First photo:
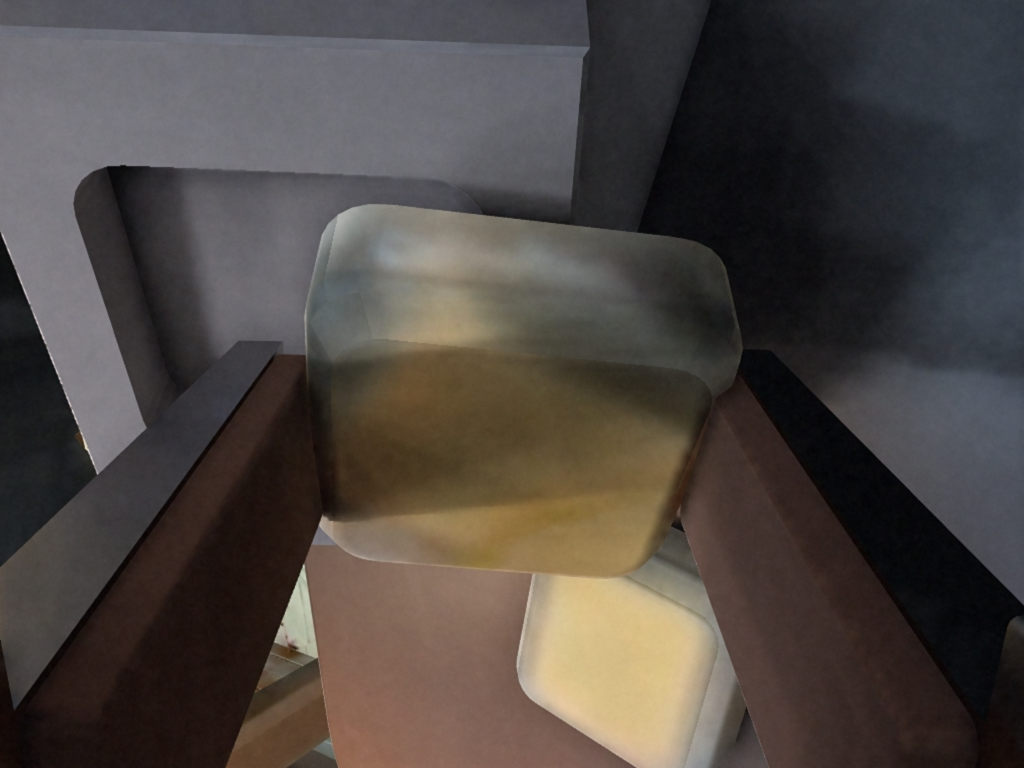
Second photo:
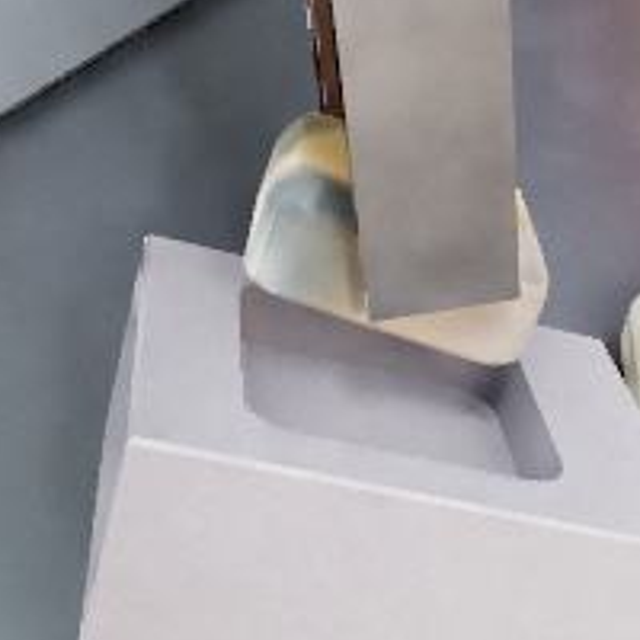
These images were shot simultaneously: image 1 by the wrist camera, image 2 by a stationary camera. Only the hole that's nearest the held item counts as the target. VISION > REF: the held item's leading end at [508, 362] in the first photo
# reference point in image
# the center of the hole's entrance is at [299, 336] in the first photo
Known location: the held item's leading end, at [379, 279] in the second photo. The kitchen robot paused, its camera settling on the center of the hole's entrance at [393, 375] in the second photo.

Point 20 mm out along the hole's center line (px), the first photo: [253, 501]
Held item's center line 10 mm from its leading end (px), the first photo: [507, 446]
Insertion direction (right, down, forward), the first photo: [0.02, -0.68, 0.73]
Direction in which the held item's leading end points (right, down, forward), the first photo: [0.01, -0.73, 0.69]
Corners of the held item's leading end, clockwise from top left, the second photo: [256, 192], [492, 274], [521, 379], [238, 285]
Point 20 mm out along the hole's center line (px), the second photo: [451, 207]
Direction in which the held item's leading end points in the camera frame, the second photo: [-0.33, 0.80, 0.50]
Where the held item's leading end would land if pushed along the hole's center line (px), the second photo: [372, 301]
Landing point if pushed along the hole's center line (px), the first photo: [509, 340]
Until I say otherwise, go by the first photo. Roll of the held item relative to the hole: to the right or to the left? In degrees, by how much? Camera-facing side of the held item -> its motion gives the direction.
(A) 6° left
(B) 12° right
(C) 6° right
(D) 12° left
C
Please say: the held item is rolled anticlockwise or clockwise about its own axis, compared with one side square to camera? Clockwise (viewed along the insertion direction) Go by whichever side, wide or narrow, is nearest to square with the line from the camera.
Clockwise
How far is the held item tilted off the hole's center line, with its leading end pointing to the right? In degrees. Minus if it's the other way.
-1
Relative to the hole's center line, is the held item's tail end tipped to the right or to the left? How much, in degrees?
Right, 1°
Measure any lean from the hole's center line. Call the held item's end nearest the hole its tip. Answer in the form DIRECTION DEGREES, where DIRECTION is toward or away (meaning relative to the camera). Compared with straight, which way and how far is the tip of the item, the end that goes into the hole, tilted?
toward 3
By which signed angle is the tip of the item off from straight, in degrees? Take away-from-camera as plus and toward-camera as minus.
-3°
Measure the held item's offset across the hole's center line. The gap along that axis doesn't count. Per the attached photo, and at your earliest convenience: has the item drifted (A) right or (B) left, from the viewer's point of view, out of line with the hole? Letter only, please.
A
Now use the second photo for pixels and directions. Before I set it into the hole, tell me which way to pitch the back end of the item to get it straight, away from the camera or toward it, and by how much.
Toward the camera by 2°
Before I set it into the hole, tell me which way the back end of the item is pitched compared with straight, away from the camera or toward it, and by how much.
Away from the camera by 2°
